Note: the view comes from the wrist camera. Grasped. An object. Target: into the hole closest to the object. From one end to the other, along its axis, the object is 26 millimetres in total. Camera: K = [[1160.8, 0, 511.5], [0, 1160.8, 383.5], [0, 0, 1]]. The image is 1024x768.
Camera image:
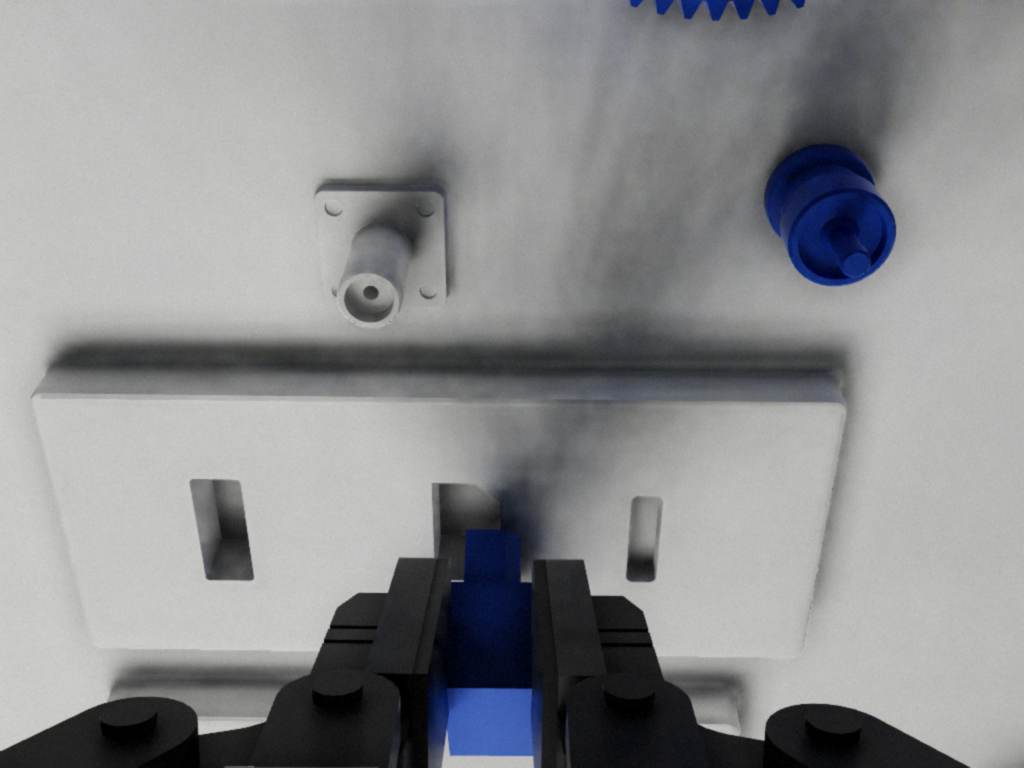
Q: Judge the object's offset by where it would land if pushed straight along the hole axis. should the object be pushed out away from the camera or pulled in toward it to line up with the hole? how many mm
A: pulled in toward the camera, 2.5 mm

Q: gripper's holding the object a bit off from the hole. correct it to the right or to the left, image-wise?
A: to the left

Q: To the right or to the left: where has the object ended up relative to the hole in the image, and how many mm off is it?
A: To the right, 4.4 mm

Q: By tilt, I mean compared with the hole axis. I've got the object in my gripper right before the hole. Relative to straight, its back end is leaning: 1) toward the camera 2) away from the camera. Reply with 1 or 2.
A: 2

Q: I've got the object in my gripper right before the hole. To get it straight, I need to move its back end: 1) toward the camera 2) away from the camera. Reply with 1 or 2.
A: 1

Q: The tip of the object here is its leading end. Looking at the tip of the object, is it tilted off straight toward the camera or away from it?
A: Toward
